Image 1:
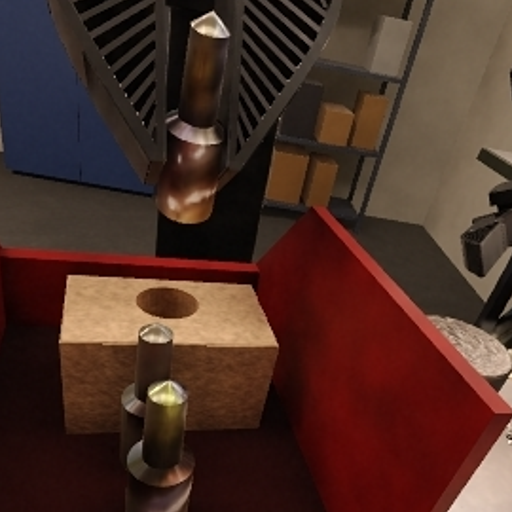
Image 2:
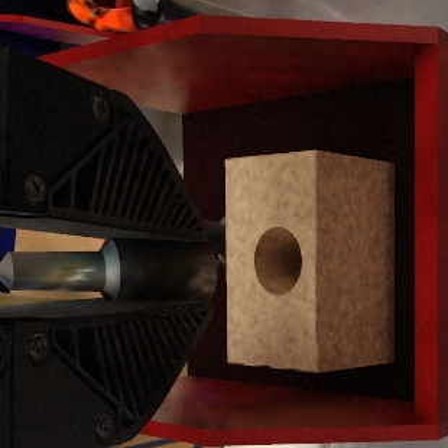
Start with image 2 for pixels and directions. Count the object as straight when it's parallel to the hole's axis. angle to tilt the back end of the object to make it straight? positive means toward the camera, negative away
+16°

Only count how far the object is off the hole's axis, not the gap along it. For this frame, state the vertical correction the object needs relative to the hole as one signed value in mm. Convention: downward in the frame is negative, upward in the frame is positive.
+2.8 mm

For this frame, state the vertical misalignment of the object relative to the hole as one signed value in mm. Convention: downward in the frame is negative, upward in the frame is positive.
-2.8 mm

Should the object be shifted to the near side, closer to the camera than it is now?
No

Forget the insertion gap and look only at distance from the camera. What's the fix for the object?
Move it away from the camera.

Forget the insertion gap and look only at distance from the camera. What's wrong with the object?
Too close to the camera.
